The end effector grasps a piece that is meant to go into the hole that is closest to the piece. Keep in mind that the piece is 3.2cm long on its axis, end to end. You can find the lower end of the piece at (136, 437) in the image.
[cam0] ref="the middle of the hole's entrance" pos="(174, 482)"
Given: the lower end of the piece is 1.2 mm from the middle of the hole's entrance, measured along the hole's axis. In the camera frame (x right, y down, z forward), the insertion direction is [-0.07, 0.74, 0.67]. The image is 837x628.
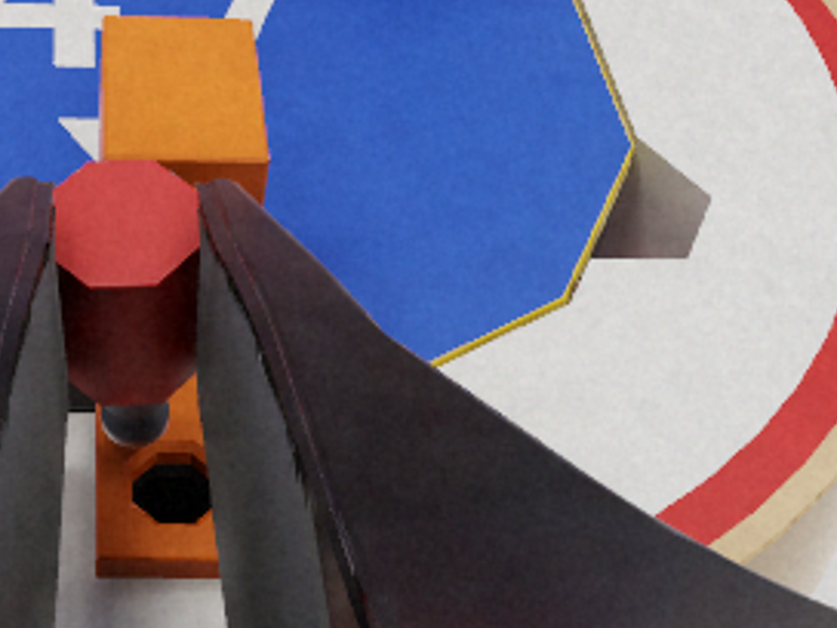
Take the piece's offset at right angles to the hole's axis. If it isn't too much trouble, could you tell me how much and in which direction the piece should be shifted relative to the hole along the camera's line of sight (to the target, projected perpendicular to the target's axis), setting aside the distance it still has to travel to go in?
3.6 mm toward the camera

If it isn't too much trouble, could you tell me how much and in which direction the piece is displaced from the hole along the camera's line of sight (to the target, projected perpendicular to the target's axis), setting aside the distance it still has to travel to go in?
3.6 mm away from the camera

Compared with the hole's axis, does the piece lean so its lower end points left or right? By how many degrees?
Right, 4 degrees

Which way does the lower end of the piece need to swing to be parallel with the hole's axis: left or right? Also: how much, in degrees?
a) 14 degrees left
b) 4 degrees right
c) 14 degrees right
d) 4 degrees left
d

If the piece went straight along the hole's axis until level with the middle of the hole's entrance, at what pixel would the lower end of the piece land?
(136, 446)

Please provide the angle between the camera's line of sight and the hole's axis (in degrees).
37 degrees

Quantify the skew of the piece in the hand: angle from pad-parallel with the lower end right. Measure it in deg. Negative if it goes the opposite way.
0

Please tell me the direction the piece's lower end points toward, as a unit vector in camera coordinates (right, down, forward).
[0.02, 0.63, 0.77]

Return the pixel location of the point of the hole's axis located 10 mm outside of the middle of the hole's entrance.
(182, 409)

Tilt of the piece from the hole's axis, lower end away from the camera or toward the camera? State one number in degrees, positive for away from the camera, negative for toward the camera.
9

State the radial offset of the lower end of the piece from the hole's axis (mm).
5.2 mm
